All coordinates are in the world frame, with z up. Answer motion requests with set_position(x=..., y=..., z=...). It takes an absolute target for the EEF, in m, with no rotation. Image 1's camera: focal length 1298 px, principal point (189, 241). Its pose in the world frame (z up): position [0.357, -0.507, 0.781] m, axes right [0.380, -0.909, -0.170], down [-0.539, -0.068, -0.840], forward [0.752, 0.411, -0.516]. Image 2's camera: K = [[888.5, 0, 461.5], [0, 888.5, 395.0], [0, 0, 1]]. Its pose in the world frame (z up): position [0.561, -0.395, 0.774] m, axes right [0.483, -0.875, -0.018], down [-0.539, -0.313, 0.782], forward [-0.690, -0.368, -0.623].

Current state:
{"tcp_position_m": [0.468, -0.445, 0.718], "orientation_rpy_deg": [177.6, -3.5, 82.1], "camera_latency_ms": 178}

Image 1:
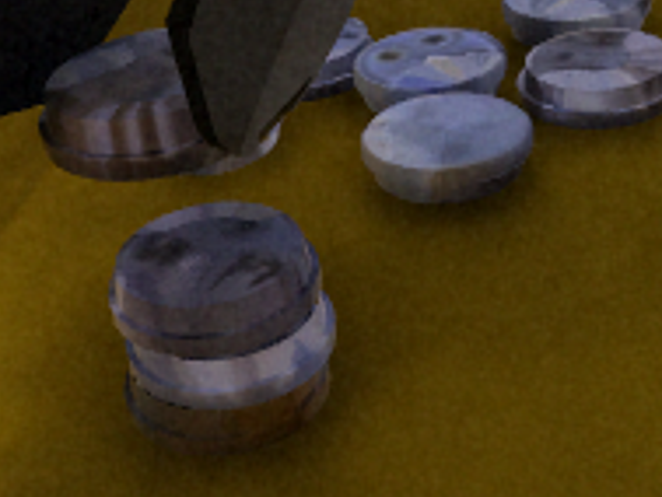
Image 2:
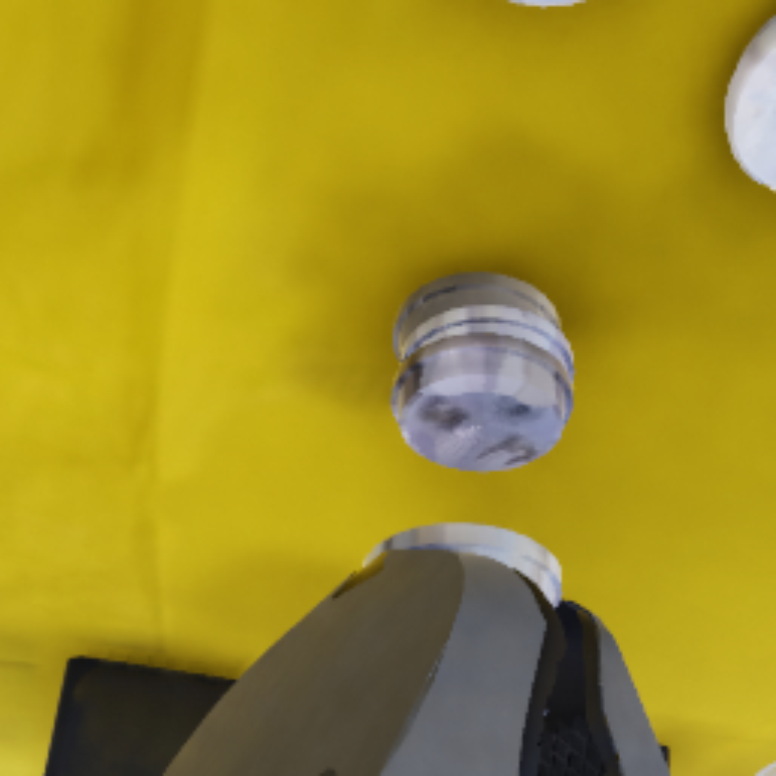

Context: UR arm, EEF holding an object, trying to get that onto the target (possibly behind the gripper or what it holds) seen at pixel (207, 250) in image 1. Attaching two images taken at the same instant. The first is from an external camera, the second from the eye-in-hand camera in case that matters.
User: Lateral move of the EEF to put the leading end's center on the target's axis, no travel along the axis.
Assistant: set_position(x=0.474, y=-0.445, z=0.718)

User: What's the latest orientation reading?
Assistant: [177.6, -3.5, 82.1]

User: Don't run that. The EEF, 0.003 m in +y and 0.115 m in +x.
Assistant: set_position(x=0.583, y=-0.442, z=0.718)
